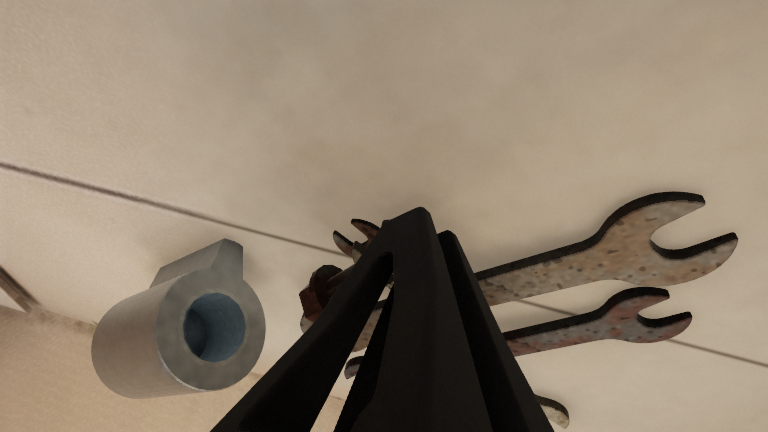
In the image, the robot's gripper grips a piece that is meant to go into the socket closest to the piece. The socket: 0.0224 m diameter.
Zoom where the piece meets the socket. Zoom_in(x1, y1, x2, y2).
zoom_in(120, 172, 380, 432)
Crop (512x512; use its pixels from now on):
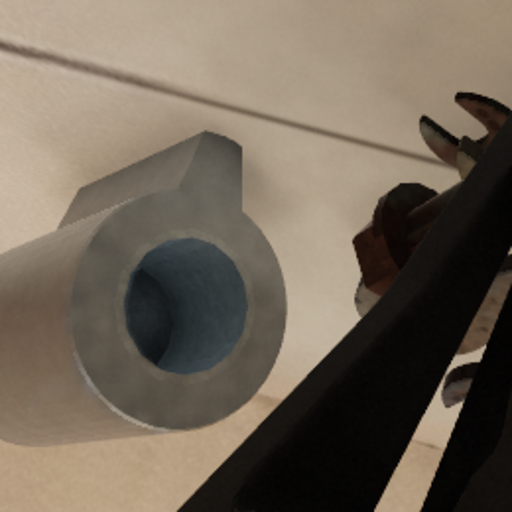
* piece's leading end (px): (389, 262)
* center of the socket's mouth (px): (189, 304)
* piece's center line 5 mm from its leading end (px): (411, 249)
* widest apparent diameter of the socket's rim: 138 px
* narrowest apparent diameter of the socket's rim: 123 px
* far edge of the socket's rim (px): (246, 290)
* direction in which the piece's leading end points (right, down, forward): [-0.73, 0.48, 0.48]
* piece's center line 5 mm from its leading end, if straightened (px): (411, 257)
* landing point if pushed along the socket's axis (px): (250, 297)
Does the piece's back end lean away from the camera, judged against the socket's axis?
yes
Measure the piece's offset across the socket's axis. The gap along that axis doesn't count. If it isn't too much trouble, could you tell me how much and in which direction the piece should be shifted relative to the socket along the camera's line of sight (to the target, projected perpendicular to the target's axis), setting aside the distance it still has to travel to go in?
11.9 mm toward the camera
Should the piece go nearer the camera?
Yes
